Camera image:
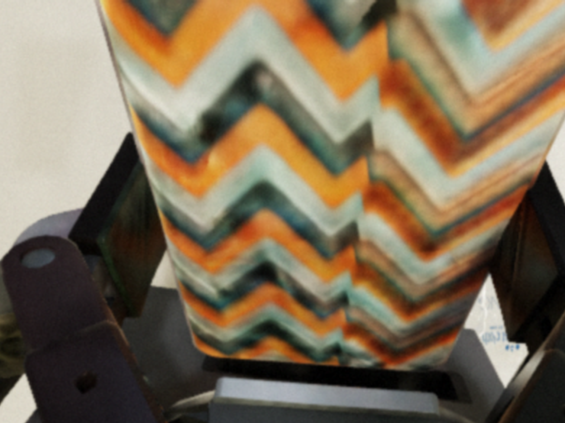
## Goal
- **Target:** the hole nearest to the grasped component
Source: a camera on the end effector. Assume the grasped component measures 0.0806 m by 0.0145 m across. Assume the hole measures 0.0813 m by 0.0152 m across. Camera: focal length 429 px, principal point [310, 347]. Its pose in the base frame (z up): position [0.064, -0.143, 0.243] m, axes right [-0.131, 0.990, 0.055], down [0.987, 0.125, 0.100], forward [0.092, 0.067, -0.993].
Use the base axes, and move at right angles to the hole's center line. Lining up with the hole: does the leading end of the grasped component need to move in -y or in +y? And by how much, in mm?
7.9 mm +y

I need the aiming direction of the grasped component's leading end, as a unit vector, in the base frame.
[0.68, 0.09, -0.73]

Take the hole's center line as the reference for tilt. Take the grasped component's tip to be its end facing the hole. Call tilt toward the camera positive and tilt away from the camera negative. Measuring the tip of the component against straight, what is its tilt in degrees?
-17.0°

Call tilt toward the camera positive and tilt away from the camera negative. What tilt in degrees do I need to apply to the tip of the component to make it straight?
+17.0°

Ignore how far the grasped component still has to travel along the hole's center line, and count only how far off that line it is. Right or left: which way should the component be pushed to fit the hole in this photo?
It should be pushed to the right.

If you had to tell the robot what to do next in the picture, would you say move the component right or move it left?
I'd say move it right.

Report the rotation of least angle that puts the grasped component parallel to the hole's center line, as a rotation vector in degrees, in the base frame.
[-3, -16, -5]

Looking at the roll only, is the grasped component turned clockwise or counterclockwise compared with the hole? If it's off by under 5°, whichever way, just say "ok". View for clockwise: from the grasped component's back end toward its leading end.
ok

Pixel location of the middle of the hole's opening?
[339, 371]

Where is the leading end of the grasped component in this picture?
[319, 349]

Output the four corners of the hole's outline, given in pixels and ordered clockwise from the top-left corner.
[224, 343], [448, 372], [459, 401], [215, 370]

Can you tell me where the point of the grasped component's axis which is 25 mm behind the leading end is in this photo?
[323, 296]

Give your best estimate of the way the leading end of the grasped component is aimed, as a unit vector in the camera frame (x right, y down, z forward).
[-0.04, 0.61, 0.79]

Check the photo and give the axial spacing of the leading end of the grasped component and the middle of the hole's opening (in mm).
6.8

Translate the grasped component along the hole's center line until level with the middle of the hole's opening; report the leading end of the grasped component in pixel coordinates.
[316, 365]

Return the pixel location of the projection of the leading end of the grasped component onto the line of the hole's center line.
[342, 356]
